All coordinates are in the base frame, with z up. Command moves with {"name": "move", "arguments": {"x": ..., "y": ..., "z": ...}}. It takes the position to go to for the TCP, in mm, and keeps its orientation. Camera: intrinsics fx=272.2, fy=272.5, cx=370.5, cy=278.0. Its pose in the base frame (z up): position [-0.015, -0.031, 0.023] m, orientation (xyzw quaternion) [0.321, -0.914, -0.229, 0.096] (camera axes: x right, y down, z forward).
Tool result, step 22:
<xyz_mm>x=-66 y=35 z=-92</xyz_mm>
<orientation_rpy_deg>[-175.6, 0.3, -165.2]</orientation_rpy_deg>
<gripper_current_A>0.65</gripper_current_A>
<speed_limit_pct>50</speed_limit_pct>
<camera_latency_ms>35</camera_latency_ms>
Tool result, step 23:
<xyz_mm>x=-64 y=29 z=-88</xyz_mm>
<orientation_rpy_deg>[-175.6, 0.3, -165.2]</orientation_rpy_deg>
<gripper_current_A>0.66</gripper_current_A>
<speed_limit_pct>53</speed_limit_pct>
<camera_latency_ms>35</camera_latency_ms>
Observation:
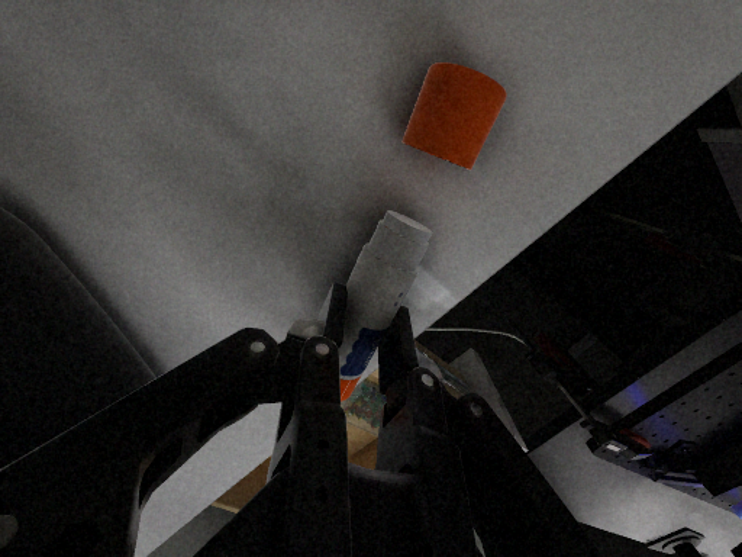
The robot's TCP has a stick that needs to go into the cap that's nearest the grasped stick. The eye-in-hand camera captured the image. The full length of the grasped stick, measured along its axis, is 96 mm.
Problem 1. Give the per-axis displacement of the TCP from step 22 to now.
x=2 y=-6 z=4
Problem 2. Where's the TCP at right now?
x=-64 y=29 z=-88
